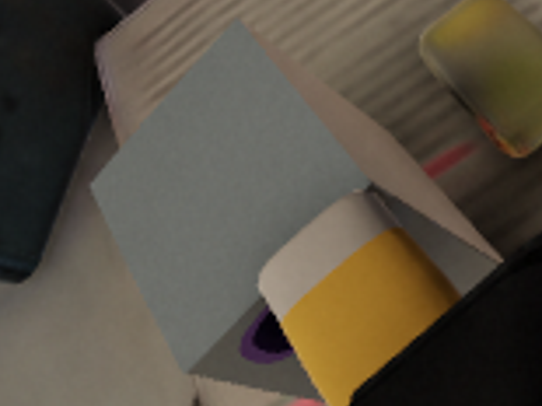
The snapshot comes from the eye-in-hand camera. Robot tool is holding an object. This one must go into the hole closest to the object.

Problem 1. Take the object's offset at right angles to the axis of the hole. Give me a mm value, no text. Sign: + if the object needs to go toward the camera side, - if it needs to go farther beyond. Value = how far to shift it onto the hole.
-20

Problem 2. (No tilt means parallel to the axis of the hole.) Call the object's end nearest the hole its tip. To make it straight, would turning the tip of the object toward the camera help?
No

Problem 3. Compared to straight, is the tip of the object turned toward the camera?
Yes

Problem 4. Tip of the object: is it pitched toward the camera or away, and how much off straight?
Toward, 11°
